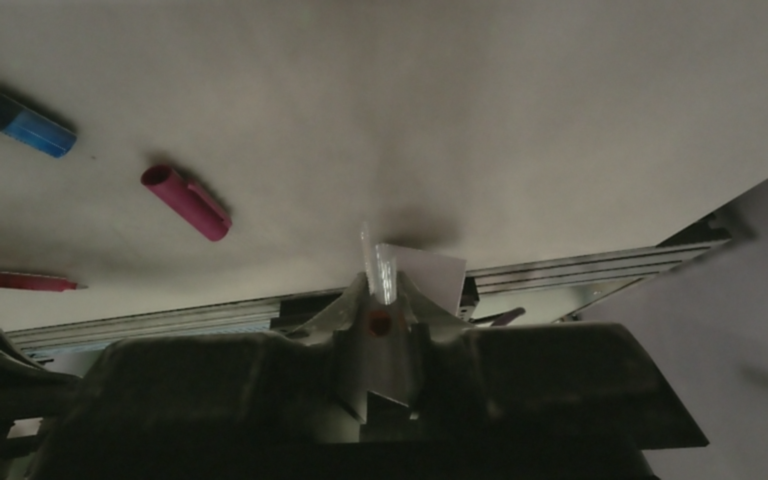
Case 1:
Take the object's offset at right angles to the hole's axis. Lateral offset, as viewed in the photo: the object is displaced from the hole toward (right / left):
Right
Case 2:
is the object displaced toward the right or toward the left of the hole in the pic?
toward the right
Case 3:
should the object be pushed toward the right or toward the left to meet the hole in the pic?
toward the left
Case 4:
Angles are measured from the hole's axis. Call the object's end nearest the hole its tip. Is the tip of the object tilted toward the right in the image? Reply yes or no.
no
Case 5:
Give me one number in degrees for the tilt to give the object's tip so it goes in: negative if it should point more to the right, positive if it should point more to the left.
-9°
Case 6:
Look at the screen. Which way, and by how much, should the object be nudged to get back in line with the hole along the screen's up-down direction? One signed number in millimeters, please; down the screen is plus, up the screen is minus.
+13.8 mm
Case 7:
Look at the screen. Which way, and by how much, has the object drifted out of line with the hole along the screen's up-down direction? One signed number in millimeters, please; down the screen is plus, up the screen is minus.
-13.8 mm
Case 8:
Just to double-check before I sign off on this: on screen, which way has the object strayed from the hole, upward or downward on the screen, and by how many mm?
Upward, 13.8 mm
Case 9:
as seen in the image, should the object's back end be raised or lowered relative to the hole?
it should be lowered.
